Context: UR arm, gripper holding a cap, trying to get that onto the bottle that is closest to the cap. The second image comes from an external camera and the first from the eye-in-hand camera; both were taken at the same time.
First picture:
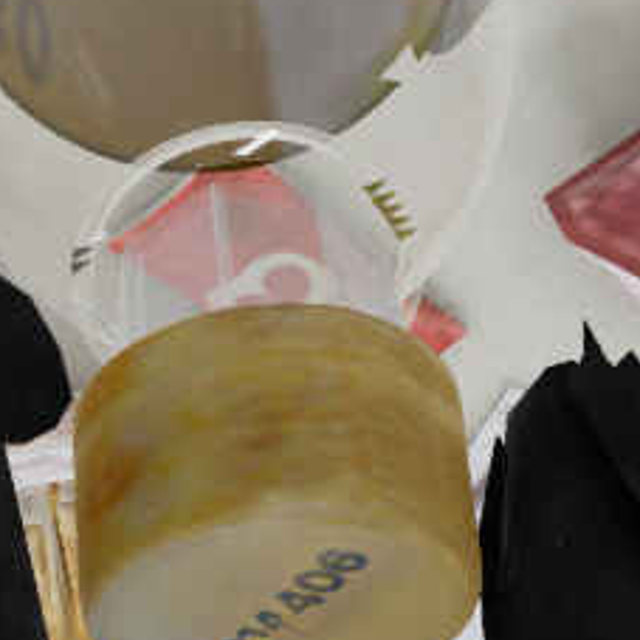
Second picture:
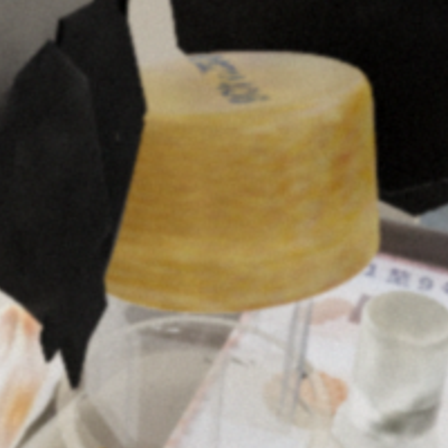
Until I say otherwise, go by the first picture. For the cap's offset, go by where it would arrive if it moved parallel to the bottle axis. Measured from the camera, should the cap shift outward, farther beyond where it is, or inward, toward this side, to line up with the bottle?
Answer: Outward

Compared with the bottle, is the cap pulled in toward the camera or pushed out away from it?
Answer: Pulled in

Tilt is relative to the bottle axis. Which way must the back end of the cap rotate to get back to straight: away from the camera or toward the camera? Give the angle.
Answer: Toward the camera, 13°
